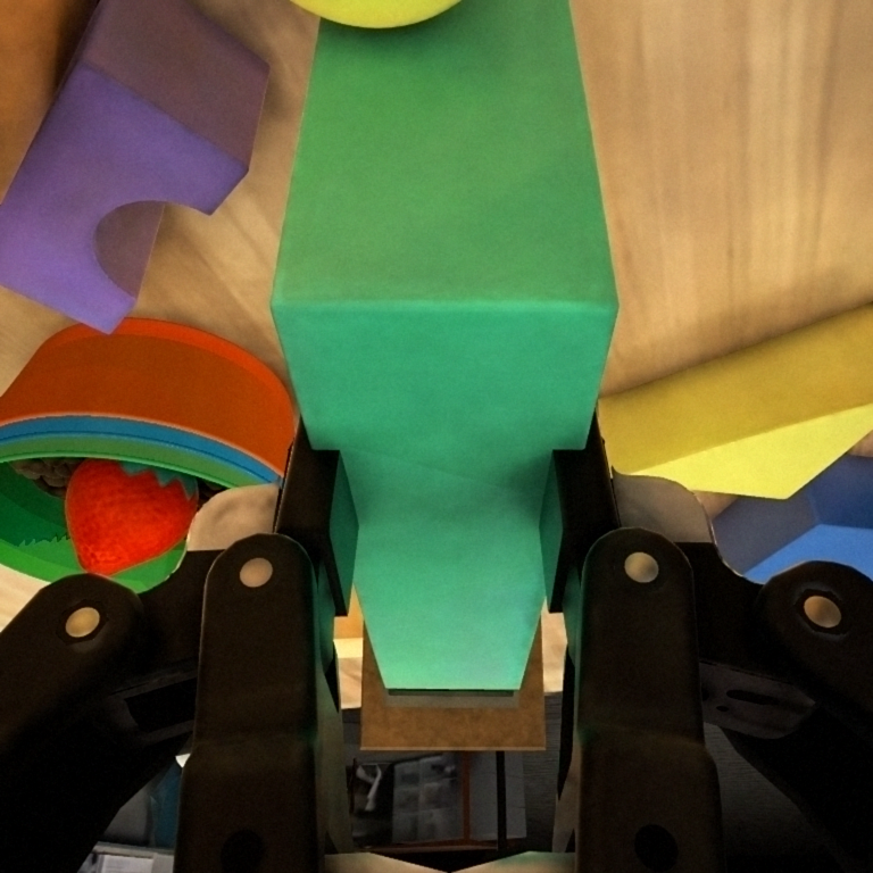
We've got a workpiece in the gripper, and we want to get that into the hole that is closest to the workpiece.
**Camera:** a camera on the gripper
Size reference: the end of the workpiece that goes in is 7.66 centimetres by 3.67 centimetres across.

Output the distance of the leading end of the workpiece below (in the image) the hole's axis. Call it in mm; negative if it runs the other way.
-0.1
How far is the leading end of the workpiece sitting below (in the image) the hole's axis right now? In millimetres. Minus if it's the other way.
-0.1
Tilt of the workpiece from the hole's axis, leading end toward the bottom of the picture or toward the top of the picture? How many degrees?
17° down
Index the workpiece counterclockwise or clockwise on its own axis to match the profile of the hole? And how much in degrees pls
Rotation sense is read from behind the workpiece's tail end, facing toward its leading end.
0°
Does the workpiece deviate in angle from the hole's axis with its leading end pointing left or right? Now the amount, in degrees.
1° right
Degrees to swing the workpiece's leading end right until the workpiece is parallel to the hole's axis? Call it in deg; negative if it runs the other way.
-1
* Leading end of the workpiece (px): (451, 560)
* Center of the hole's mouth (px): (449, 567)
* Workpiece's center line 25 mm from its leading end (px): (451, 522)
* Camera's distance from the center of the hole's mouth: 24.5 cm
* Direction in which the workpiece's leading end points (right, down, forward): [0.03, 0.54, 0.84]
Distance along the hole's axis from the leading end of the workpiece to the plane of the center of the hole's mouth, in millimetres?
Unclear when looking along the axis: roughly 14 to 39 mm. A side view would help.
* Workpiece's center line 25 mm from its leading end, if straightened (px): (452, 548)
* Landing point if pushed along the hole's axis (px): (451, 566)
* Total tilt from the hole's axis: 17°
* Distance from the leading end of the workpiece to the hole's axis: 0.5 mm
